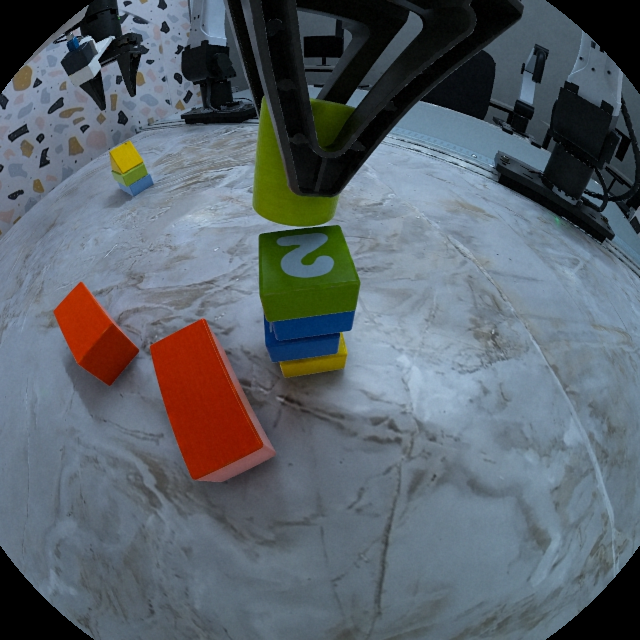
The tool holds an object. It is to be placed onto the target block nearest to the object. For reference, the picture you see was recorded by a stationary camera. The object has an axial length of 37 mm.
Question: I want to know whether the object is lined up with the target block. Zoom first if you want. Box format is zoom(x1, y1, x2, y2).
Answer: zoom(90, 20, 420, 350)
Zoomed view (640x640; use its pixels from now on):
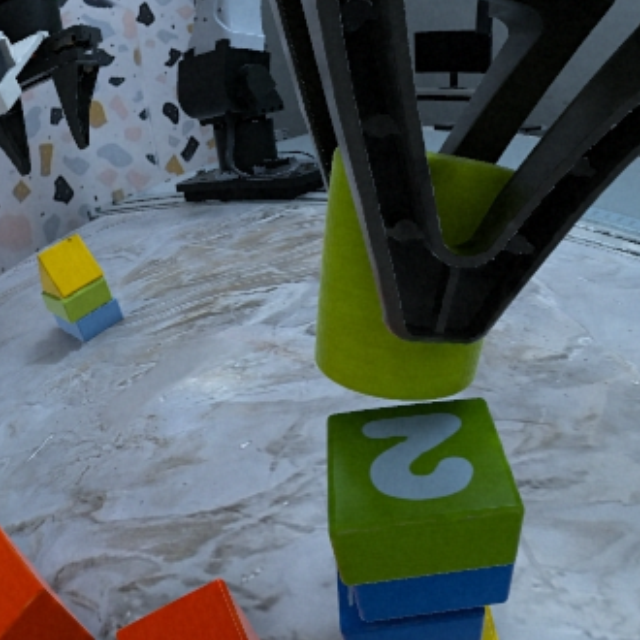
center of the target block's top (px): x=416, y=453
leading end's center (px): x=395, y=364
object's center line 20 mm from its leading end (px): x=412, y=257
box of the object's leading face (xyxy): [314, 334, 474, 404]
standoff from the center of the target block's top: 5.4 mm
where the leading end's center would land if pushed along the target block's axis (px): x=396, y=389
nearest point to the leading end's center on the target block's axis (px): x=415, y=427
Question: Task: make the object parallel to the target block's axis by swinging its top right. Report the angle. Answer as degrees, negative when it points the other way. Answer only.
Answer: -11.1
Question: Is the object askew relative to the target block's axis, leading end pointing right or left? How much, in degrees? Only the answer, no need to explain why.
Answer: 11.1° left
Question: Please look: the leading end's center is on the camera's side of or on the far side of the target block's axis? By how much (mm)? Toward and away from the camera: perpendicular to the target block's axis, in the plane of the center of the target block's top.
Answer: 18.4 mm to the far side
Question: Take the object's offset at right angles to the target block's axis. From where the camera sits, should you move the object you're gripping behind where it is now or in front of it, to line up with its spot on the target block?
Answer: In front
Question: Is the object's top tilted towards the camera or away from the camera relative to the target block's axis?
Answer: away
